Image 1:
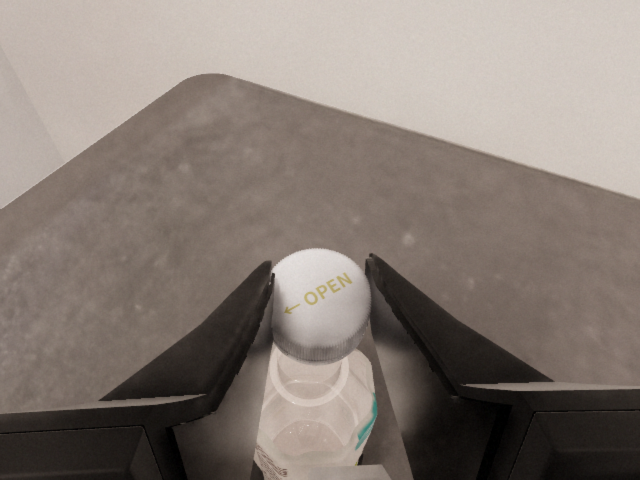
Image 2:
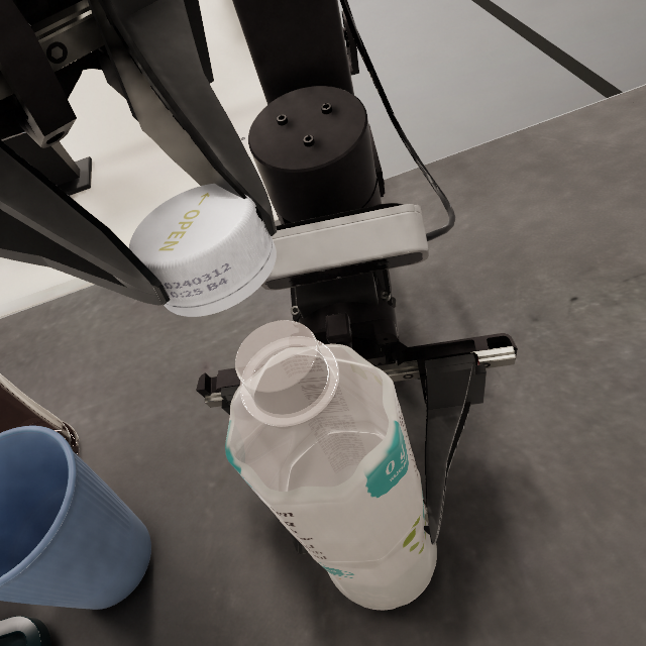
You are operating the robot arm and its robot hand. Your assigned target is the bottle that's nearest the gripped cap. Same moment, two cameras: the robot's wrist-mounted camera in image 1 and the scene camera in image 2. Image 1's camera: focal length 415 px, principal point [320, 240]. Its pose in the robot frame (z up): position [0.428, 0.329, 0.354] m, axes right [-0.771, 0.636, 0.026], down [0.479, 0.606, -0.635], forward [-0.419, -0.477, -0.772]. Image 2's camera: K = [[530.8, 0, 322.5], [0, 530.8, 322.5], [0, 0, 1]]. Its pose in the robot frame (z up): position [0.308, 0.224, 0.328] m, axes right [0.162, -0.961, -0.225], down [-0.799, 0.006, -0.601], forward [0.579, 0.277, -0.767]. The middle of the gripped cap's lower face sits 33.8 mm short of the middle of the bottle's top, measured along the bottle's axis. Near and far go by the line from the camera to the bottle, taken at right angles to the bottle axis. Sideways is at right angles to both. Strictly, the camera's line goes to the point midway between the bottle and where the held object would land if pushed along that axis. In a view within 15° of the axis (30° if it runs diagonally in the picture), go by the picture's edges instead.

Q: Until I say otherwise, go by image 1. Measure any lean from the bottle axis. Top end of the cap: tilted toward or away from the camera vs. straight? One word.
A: toward
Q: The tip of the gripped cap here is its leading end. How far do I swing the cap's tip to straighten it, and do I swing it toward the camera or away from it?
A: 6°, toward the camera
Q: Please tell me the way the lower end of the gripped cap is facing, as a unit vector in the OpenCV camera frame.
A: [-0.01, 0.55, 0.84]
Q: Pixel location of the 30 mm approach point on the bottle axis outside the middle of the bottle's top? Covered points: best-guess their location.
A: [310, 309]
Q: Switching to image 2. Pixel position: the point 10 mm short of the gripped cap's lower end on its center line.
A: [199, 238]
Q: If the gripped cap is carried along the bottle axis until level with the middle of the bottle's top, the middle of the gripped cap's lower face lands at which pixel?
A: [262, 350]
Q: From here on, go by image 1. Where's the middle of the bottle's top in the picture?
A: [309, 350]
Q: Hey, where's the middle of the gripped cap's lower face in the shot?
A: [316, 315]
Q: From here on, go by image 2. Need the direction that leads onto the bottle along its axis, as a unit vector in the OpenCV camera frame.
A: [0.22, 0.60, 0.77]
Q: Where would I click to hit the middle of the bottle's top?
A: [275, 354]
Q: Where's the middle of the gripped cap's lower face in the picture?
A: [217, 271]
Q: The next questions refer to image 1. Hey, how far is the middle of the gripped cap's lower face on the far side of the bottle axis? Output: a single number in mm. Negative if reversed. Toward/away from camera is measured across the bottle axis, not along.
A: -4.2
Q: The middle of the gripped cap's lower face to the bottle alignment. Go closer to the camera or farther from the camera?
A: farther
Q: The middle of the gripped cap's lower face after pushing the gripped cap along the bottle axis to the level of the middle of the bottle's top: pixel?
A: [314, 361]
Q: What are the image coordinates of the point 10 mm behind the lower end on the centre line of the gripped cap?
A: [316, 301]
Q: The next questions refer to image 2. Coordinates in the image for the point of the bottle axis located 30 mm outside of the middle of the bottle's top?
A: [239, 284]
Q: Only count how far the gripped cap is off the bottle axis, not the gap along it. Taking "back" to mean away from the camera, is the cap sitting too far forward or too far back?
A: too far back
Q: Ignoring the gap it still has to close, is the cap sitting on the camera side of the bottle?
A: No
